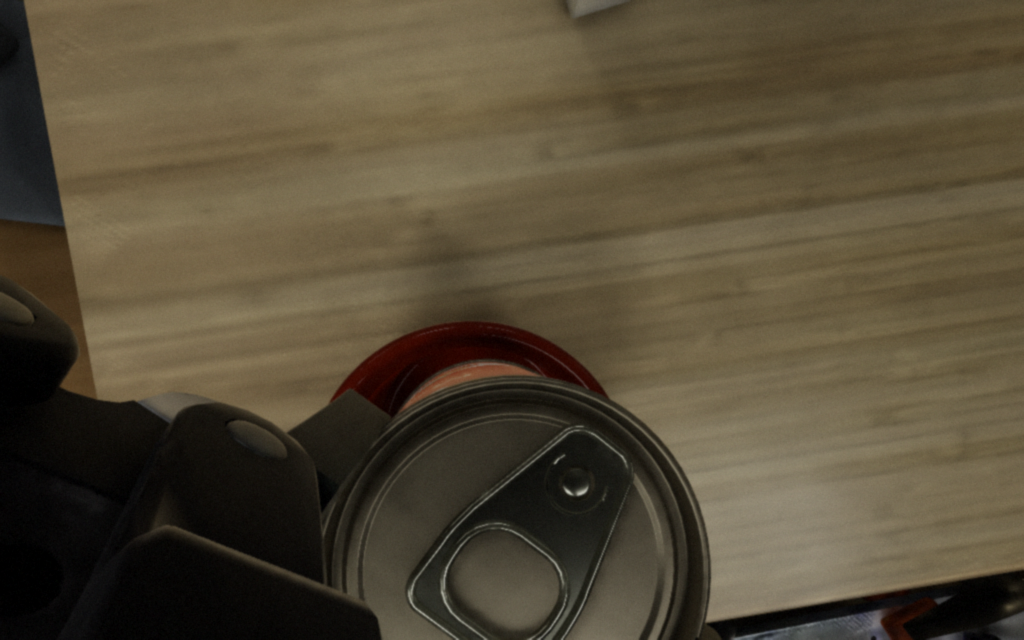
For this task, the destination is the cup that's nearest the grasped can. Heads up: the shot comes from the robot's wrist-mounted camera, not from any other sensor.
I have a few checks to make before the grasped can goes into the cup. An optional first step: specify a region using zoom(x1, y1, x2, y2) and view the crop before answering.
zoom(180, 90, 730, 640)
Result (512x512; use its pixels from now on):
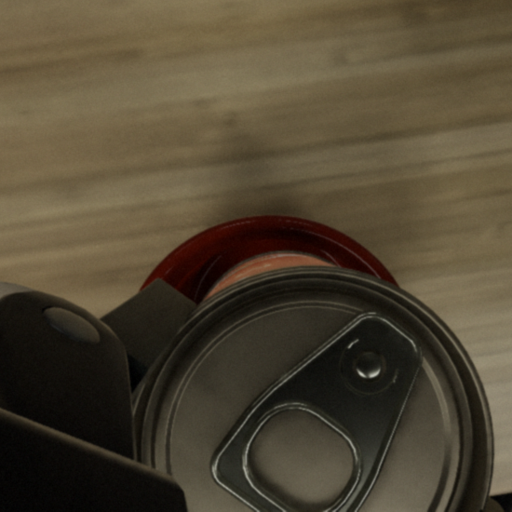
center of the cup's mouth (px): (271, 367)
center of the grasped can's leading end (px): (285, 343)
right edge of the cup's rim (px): (408, 373)
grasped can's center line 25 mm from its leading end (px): (290, 362)
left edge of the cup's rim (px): (131, 362)
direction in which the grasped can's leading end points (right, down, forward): [-0.09, 0.03, 1.00]
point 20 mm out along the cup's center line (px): (269, 390)
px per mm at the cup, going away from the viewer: 3.3
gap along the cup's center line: 8.5 mm
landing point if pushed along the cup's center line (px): (285, 336)
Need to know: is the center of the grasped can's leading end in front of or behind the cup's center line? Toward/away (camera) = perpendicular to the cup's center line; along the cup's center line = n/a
in front
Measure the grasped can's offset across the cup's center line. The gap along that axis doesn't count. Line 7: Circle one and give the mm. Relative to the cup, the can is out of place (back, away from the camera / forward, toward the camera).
Forward, toward the camera, 9.8 mm
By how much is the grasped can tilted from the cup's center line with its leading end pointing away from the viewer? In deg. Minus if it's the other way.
4
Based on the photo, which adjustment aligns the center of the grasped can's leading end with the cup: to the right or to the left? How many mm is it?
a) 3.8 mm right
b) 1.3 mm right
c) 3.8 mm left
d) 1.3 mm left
c
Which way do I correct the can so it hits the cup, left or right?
left
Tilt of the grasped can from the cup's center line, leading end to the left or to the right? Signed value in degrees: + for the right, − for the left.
-3
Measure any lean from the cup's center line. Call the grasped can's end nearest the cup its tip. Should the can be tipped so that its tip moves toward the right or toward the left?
Its tip should move toward the right.
